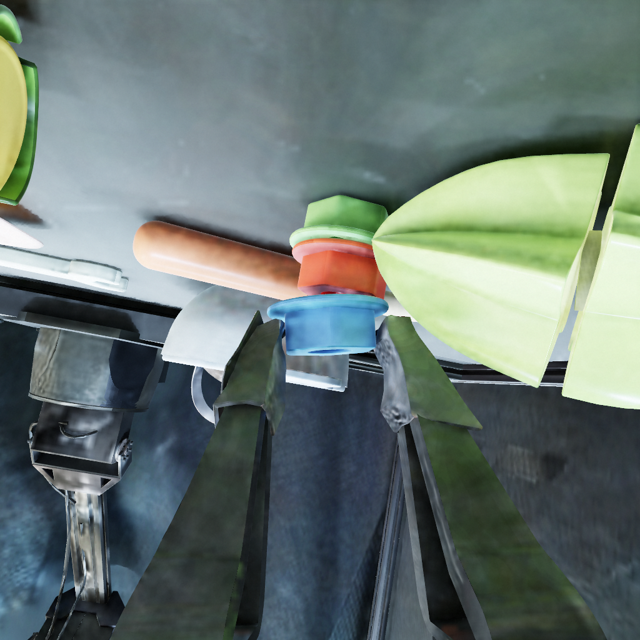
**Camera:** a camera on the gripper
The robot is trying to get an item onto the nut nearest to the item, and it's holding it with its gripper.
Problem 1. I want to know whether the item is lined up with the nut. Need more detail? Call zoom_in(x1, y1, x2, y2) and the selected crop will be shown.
zoom_in(230, 250, 410, 430)
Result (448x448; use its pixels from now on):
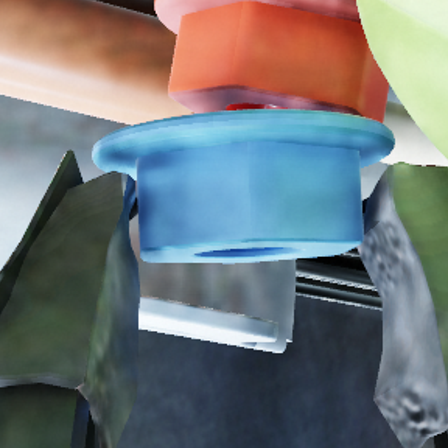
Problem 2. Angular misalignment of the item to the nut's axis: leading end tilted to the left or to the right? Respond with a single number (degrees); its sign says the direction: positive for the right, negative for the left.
-12.0
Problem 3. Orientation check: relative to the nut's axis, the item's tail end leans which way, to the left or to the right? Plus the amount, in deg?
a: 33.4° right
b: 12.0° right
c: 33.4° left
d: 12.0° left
b
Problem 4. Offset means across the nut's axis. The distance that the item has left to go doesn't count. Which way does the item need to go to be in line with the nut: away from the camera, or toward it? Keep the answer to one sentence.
It needs to go away from the camera.
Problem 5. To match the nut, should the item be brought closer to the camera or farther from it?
Farther
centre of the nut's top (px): (275, 117)
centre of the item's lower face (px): (242, 140)
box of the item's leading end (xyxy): [92, 106, 393, 166]
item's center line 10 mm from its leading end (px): (246, 226)
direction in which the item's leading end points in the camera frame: [-0.04, -0.99, 0.16]
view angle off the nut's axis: 77.9°
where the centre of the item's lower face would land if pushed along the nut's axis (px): (250, 96)
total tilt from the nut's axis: 12.1°
